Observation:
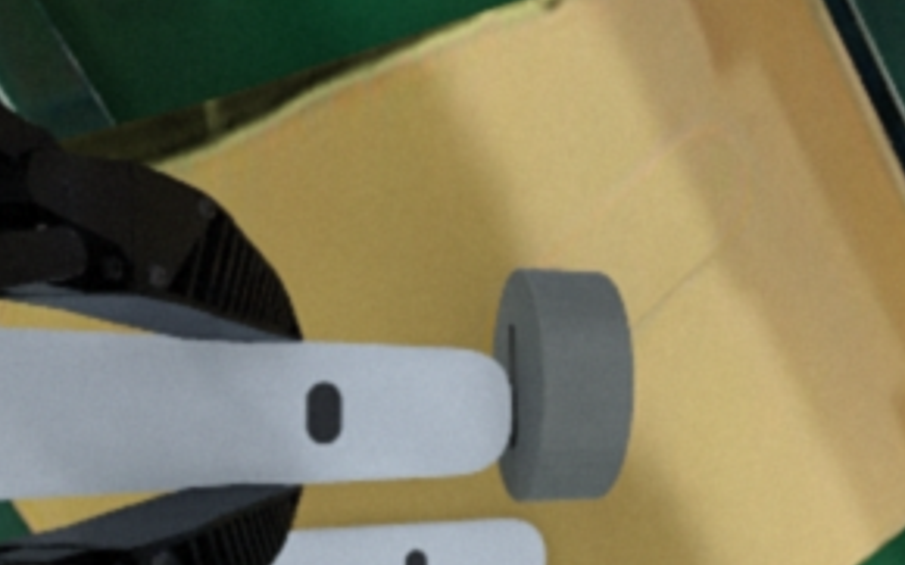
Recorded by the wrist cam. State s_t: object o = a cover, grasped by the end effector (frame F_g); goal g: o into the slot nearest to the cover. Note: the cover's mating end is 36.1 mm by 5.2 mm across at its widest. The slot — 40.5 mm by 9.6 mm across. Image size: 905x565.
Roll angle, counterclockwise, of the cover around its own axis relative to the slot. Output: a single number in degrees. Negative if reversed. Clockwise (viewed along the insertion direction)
-6

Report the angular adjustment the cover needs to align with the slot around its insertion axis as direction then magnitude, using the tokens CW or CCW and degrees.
CCW 6

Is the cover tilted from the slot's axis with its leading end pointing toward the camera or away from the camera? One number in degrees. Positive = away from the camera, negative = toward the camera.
+15

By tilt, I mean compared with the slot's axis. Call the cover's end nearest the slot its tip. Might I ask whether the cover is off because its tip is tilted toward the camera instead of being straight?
No

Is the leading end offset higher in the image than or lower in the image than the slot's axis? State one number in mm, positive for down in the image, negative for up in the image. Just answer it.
+8.2

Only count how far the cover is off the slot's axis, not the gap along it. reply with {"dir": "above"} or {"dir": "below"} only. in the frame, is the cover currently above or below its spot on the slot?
{"dir": "below"}

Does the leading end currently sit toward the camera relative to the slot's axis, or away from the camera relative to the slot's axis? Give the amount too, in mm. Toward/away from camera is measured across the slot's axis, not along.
Can't tell exactly from this view: probably between 9.0 mm toward and 10.0 mm away. A closer look or another angle would help.
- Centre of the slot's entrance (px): x=512, y=386
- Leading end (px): x=511, y=411
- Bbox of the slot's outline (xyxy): [508, 324, 517, 448]
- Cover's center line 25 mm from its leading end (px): x=437, y=412
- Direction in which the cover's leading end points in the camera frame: [0.86, -0.02, 0.51]
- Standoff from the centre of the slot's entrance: 1.4 mm
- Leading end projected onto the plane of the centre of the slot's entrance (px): x=515, y=411
